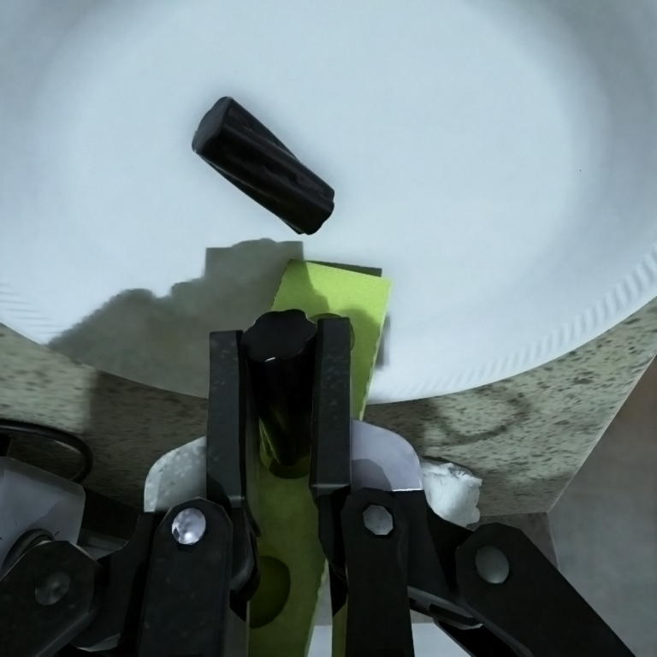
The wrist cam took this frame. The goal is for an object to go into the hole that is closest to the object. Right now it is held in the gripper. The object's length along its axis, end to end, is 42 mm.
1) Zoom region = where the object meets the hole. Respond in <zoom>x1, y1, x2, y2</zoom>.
<zoom>200, 270, 450, 520</zoom>
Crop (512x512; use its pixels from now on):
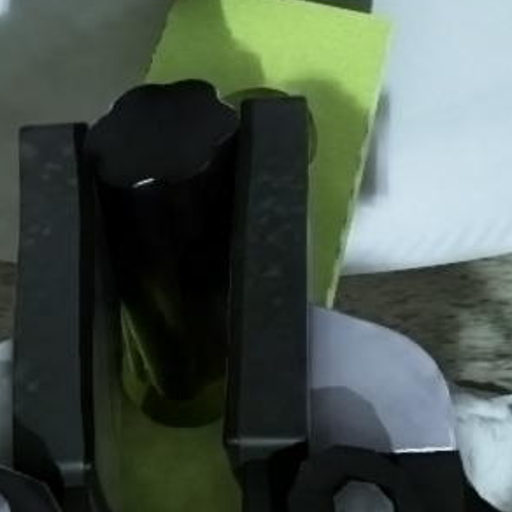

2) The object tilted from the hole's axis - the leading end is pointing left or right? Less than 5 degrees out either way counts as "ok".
ok

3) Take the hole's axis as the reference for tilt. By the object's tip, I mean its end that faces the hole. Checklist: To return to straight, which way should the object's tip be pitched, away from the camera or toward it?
The tip should be pitched 14.4° away from the camera.

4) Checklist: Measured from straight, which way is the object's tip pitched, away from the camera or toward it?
The tip is pitched 14.4° toward the camera.

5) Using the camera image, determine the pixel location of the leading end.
(193, 350)

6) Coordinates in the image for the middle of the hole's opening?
(190, 357)

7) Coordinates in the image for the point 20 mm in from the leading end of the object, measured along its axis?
(175, 255)

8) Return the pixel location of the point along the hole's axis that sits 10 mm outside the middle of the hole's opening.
(186, 331)

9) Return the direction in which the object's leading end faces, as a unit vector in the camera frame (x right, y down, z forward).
[0.05, 0.71, 0.70]

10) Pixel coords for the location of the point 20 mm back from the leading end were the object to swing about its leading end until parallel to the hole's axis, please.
(184, 292)

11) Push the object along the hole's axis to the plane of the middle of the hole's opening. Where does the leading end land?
(194, 357)
